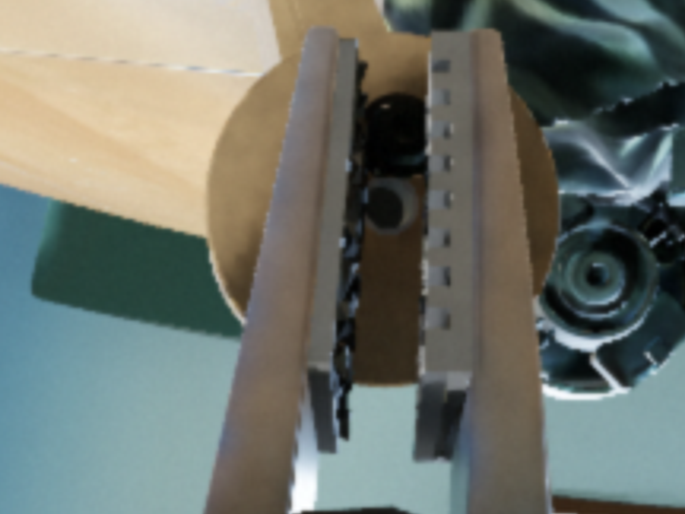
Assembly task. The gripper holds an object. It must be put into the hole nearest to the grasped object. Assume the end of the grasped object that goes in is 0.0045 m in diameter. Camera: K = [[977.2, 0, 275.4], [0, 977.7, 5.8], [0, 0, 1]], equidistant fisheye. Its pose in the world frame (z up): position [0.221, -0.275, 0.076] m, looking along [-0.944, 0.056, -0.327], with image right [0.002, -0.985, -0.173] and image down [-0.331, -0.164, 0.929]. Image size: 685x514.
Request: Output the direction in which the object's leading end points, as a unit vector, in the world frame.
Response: [-0.98, 0.11, 0.17]
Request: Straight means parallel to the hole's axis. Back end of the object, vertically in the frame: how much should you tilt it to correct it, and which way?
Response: 9.0°, down
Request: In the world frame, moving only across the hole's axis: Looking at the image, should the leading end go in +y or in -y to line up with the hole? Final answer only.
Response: -y
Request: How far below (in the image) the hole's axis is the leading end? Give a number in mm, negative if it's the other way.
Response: -3
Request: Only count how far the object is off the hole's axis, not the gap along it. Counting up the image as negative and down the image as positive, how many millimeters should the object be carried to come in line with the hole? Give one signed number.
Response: +3 mm
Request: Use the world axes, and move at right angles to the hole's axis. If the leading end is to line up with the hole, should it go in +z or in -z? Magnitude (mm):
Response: +z, 2 mm
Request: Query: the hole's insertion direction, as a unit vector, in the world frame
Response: [-1.00, 0.05, 0.00]
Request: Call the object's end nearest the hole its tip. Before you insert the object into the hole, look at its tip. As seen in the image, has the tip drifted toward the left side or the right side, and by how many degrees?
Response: The left side, 5.0 degrees
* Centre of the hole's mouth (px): [388, 204]
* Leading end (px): [381, 161]
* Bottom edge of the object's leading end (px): [382, 179]
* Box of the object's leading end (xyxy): [362, 143, 400, 179]
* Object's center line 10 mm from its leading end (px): [403, 131]
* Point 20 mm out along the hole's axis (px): [417, 182]
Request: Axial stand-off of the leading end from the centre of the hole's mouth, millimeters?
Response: Unclear from nearly end-on: roughly 8 to 22 mm. A side view would settle it.
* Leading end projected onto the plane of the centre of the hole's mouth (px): [361, 182]
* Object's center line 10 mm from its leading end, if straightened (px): [396, 145]
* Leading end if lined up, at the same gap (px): [412, 186]
